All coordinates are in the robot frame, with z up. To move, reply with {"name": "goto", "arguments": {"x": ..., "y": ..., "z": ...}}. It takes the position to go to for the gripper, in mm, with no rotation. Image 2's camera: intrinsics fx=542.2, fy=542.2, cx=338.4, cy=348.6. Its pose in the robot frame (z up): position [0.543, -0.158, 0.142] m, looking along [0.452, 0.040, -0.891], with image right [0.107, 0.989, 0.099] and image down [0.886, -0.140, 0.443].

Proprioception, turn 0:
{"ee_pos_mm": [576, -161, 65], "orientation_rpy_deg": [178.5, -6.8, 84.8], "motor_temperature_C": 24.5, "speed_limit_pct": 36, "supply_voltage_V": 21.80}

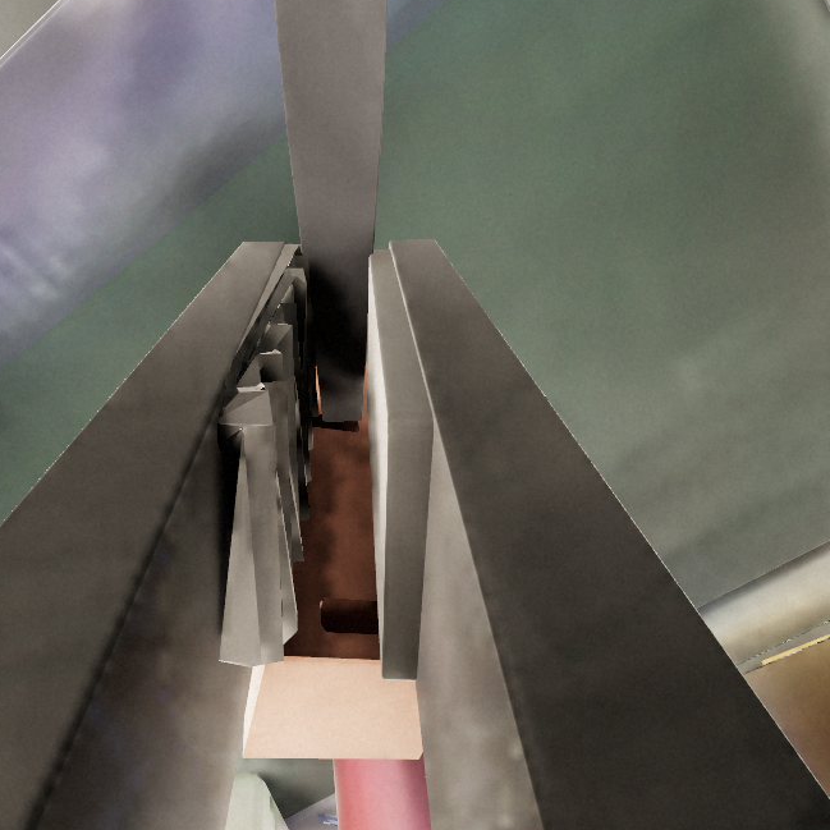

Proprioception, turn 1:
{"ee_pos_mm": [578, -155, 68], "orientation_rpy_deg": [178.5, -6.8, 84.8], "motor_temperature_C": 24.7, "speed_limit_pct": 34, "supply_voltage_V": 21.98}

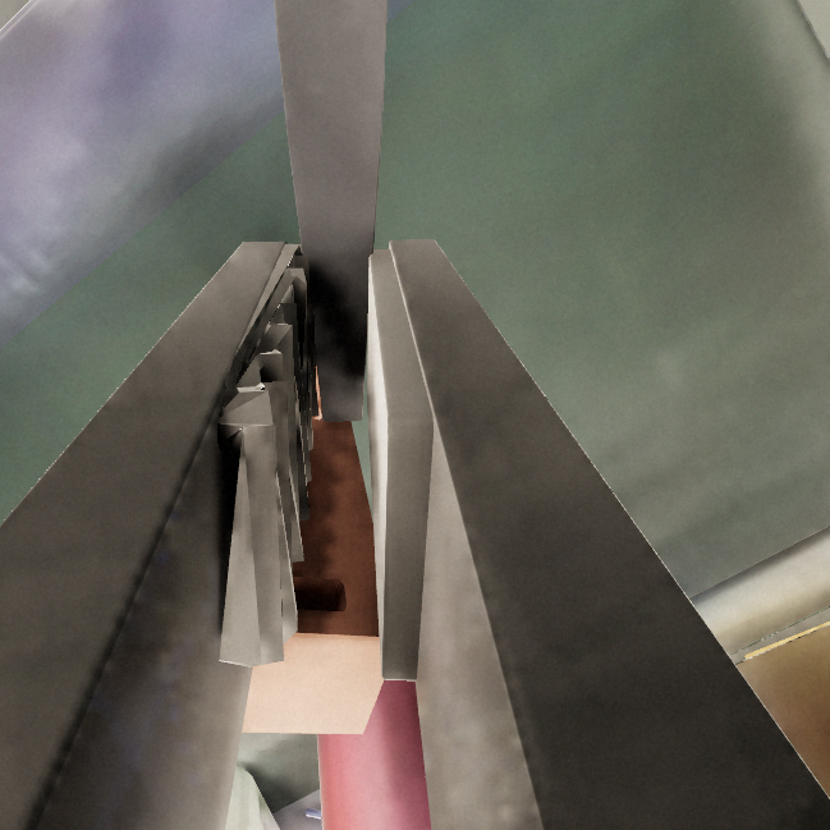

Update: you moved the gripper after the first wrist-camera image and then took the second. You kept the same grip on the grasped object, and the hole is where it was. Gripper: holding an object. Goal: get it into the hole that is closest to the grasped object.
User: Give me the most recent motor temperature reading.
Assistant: 24.7 C
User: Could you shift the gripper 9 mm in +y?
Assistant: {"name": "goto", "arguments": {"x": 578, "y": -146, "z": 68}}
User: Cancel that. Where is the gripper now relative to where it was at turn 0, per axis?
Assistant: [2, 6, 3]
